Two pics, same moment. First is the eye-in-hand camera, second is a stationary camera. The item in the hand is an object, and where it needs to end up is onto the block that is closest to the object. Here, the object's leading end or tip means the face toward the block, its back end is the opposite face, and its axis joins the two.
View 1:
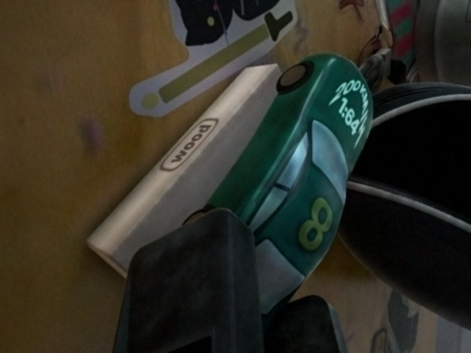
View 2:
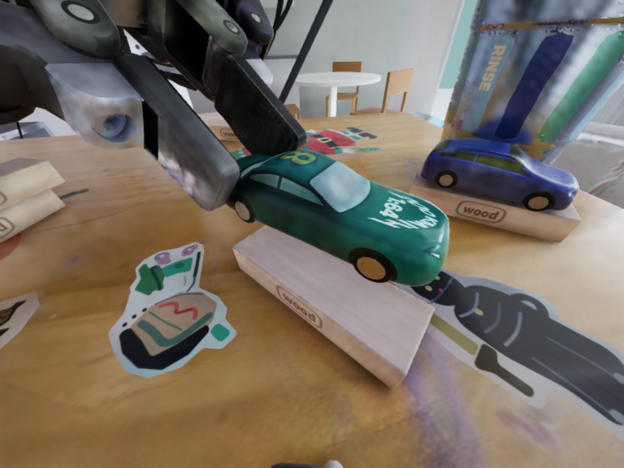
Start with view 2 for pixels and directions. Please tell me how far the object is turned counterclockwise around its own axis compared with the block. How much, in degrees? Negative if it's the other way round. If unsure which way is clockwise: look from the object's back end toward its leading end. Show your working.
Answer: Across its leading end, its midline runs from (250, 197) to (416, 262)
Matched to the block, that would run from (257, 194) to (412, 270)
So it's rolled about 6° counterclockwise
So: 6
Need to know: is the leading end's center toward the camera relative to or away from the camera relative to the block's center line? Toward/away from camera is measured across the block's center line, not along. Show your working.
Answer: View 2: leading end at (318, 224), block at (318, 272)
View 1: leading end at (261, 183), block at (227, 176)
Let g be the gap along the axis, d the offset away from view 2's camera, and s the offset to the right in view 2
s ≈ -0.2 mm
In view 2 it looks 15.9 mm out along the axis: 0.62 g + 0.78 d = 15.9
In view 1 it looks 8.4 mm out along the axis: 0.67 g - 0.74 d - 0.01 s = 8.4
Solving: g = 18.7 mm, d = 5.5 mm
So: away
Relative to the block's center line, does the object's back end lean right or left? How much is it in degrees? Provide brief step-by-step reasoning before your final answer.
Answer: Leading end at (318, 224)
20 mm back along its center line: (319, 166)
If it were straight, that would be at (318, 167)
The difference has a component of 1.7 px right
At about 3.65 px/mm, that's 1.7 / 3.65 = 0.5 mm
Its back end leans asin(0.5 / 20) = 1° that way, so its leading end points left
So: right, 1°
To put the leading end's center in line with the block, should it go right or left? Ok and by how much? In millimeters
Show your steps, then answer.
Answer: Leading end at (318, 224), block at (318, 272)
Gap along the axis ≈ 18.6 mm
Pushed straight on, it lands at (318, 261)
Its miss has a component of 0.6 px left
Scale that way ≈ 2.62 px/mm
Offset = 0.6 / 2.62 = 0.2 mm
So: right, 0.2 mm
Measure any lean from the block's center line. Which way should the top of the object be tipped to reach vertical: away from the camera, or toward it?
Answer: toward
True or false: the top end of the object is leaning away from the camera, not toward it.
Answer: True
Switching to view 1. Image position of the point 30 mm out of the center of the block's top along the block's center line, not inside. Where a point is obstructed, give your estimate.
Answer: (313, 190)
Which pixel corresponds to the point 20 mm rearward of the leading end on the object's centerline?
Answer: (330, 192)
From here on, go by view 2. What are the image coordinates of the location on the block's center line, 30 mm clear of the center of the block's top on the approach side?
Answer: (318, 204)
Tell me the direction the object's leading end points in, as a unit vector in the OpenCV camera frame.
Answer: [0.00, 0.77, 0.64]
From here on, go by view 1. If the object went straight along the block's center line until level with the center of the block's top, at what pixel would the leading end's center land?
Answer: (212, 175)
